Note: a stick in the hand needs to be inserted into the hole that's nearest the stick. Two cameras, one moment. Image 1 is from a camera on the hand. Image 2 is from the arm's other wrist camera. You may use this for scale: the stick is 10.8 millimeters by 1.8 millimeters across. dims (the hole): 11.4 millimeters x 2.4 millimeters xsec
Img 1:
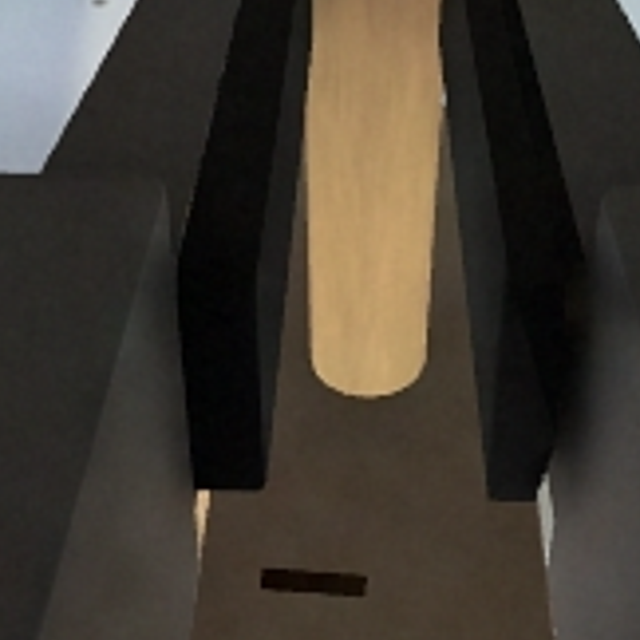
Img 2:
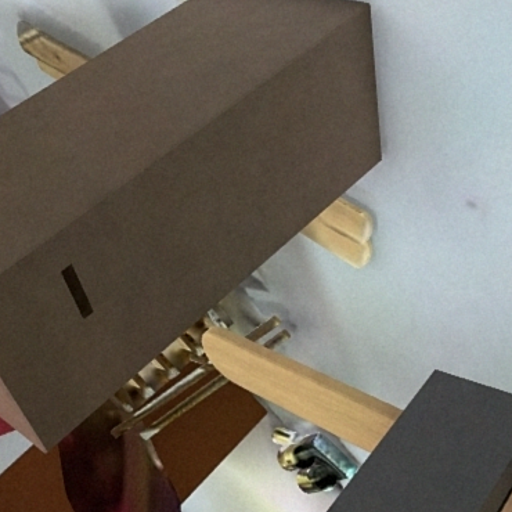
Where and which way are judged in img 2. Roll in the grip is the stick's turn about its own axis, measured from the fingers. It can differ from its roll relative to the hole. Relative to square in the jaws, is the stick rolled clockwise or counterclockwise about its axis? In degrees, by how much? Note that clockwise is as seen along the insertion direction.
0 deg
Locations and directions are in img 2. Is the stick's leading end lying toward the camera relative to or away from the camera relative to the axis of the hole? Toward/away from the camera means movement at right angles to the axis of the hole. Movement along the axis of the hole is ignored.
Away
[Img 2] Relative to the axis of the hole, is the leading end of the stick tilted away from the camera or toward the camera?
Away
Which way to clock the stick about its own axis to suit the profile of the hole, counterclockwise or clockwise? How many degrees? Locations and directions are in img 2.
0 deg
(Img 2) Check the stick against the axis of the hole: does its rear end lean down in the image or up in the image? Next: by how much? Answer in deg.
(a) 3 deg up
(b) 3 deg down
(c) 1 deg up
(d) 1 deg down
a
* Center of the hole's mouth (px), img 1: [313, 582]
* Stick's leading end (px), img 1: [367, 391]
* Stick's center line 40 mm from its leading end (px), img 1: [374, 57]
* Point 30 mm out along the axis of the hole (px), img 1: [337, 407]
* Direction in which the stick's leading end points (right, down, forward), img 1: [-0.01, 0.83, 0.56]
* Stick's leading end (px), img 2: [206, 345]
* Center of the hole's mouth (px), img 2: [77, 292]
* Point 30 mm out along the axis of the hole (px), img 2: [196, 362]
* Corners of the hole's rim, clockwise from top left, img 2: [60, 271], [71, 263], [93, 311], [83, 319]
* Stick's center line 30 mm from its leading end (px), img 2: [354, 418]
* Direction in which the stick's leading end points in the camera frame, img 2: [-0.71, -0.33, 0.62]
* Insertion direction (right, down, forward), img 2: [-0.73, -0.40, 0.56]
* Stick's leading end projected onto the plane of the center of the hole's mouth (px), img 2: [104, 288]
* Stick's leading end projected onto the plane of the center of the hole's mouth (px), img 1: [343, 540]
